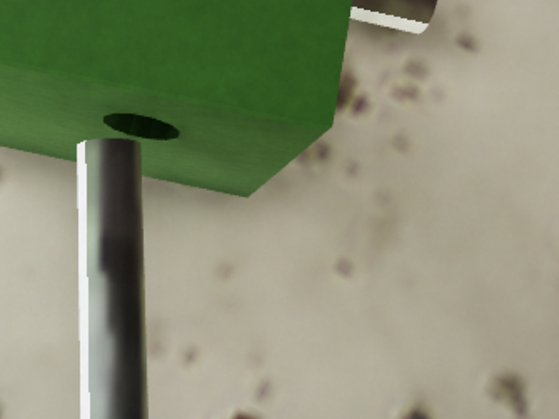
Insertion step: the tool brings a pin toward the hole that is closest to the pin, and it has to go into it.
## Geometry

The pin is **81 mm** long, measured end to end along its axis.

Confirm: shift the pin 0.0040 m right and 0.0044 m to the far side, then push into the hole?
Not yet. Tilt the pin's back end 13° left, pivoting on its leading end. Then make that move, and push it straight in.

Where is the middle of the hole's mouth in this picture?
[141, 127]

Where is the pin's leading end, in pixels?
[109, 145]

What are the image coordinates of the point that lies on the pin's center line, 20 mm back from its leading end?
[111, 287]

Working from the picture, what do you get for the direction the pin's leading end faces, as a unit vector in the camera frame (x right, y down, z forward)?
[-0.02, -0.99, 0.17]

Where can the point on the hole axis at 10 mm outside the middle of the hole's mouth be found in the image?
[127, 191]

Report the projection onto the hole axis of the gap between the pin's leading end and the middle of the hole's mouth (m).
0.0049

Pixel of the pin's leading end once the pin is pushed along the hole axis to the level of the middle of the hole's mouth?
[116, 113]

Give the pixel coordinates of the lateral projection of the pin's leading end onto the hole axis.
[134, 158]

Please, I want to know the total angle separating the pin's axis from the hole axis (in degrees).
13
